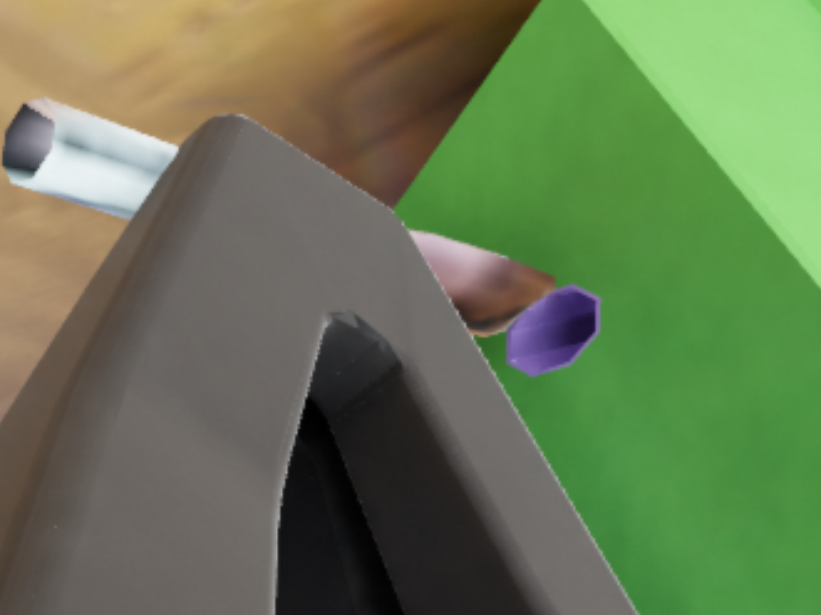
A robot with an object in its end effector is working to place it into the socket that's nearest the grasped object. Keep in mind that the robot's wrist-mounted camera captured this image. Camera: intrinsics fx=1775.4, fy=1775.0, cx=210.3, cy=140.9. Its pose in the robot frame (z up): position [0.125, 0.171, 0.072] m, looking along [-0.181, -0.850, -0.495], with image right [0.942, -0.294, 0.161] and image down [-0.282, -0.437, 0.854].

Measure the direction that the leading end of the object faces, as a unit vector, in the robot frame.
[0.50, -0.86, 0.05]

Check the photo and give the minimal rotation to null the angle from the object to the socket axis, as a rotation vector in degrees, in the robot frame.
[15, 9, 13]

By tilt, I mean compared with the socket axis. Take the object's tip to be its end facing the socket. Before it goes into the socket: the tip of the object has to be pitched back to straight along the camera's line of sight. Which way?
Toward the lens

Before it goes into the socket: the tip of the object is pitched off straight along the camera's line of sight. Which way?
Away from the lens

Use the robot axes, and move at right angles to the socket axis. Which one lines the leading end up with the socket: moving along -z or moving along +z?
+z

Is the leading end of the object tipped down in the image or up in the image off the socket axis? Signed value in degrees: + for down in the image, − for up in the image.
19.9

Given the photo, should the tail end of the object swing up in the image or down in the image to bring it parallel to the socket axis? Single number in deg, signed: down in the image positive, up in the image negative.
19.9

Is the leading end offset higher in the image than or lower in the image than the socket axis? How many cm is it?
Higher, 0.16 cm

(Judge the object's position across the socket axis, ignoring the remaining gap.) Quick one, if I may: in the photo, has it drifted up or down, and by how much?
Up, 1.6 mm

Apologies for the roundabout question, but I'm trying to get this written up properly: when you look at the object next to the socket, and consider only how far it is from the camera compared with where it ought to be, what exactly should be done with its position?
Move it farther from the camera
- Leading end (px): (527, 312)
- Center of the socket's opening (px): (552, 331)
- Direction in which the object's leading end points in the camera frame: [0.74, 0.27, 0.62]
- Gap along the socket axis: 0.26 cm
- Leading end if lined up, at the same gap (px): (526, 337)
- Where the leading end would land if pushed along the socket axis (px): (553, 306)
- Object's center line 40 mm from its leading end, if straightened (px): (15, 426)
